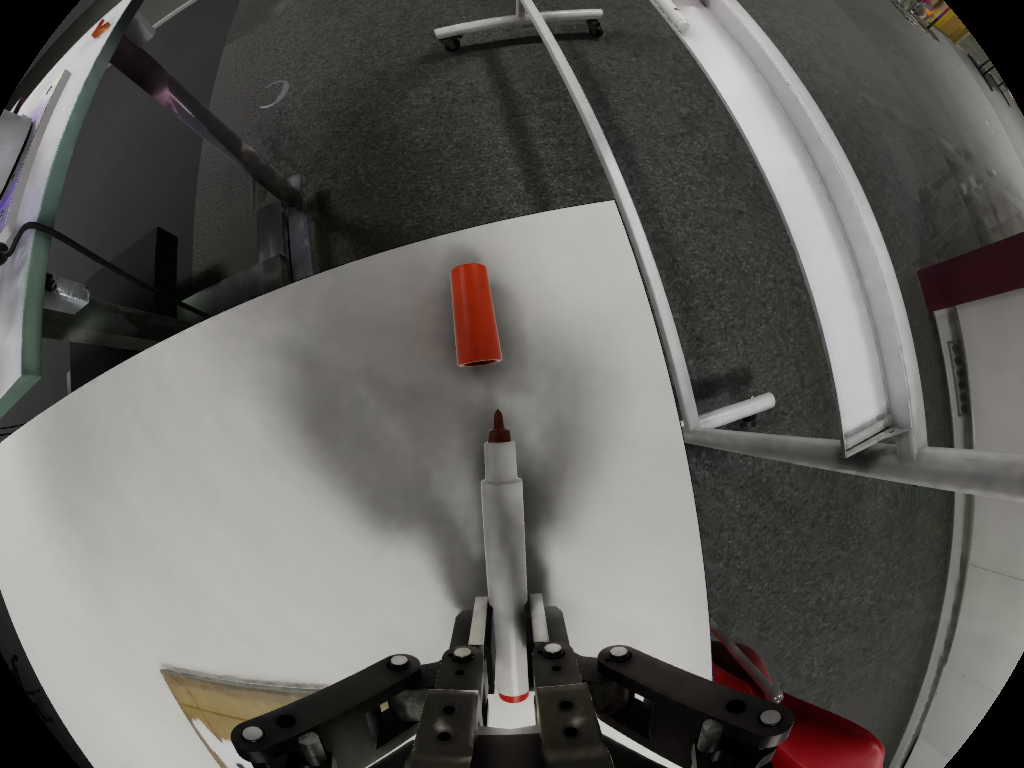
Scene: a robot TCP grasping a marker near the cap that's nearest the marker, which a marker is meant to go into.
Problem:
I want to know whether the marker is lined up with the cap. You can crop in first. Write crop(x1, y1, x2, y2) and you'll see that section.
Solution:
crop(430, 320, 620, 510)
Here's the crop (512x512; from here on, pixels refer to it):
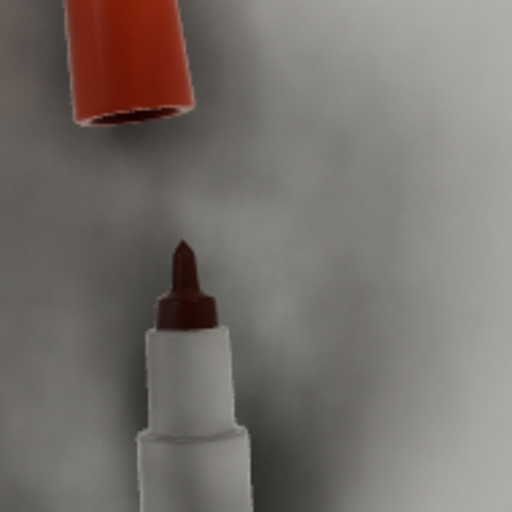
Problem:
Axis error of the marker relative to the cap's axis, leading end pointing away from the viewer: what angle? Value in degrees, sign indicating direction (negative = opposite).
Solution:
0
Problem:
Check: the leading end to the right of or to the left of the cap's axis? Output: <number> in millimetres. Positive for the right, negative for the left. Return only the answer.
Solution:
4.2
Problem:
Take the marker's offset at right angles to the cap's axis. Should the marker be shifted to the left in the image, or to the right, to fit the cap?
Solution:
It should be shifted to the left.
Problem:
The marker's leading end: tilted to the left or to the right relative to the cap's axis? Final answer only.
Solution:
right
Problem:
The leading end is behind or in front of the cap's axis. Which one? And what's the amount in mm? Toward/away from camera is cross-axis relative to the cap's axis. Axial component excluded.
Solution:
Can't tell exactly from this view: somewhere between 6.0 mm in front and 7.0 mm behind. I'd look again from closer, or from another side.
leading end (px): (182, 238)
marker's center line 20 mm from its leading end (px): (190, 387)
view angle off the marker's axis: 90°
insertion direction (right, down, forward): [-0.14, -0.99, 0.05]
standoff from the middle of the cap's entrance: 17.0 mm
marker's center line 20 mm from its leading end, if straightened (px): (203, 385)
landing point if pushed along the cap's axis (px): (165, 112)
